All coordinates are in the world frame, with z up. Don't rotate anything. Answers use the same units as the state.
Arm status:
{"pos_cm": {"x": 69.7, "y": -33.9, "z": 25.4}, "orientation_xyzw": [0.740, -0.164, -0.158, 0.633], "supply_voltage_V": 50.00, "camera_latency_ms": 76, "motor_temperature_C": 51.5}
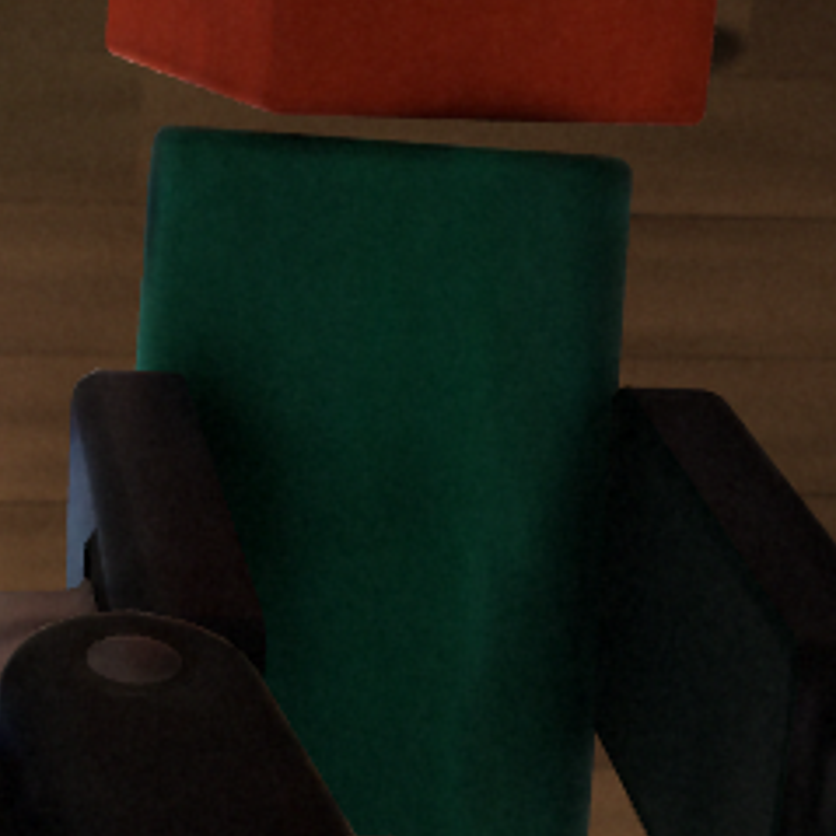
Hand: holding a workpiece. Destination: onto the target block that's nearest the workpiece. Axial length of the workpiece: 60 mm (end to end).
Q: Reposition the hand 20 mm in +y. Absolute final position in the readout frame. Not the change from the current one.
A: {"x": 69.7, "y": -31.9, "z": 25.4}
